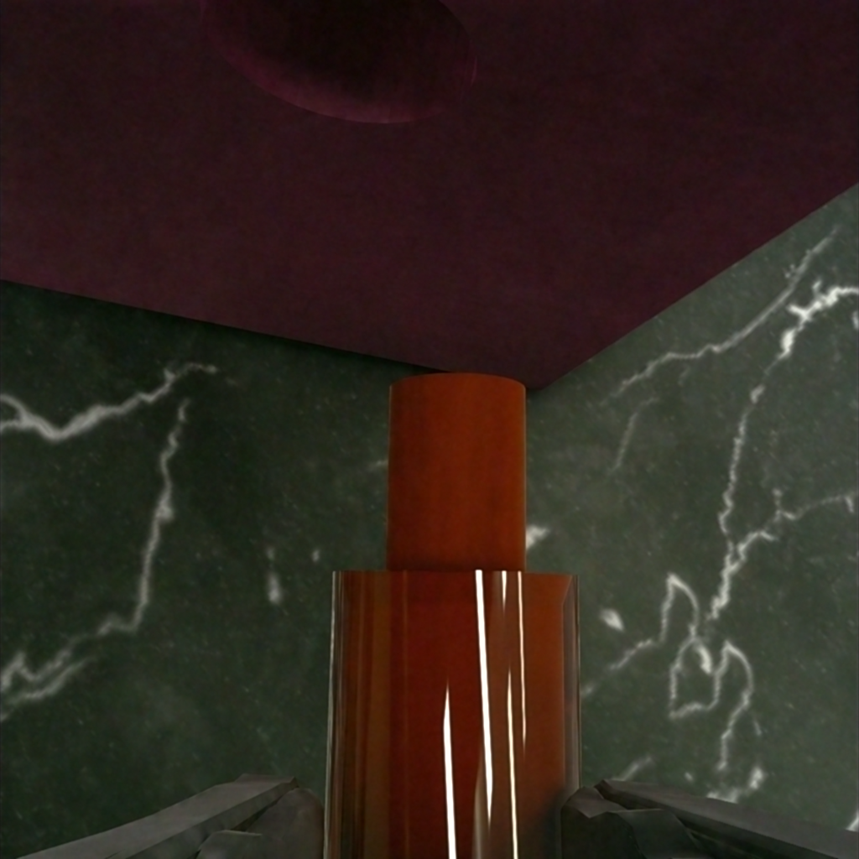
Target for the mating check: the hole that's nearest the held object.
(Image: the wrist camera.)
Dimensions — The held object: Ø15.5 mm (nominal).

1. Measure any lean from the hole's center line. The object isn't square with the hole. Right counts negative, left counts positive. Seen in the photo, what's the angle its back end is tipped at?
-8°
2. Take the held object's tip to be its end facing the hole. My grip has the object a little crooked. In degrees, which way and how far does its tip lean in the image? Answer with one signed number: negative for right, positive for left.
8°
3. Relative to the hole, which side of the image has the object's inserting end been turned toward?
Left
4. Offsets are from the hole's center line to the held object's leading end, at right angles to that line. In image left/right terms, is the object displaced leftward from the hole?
No
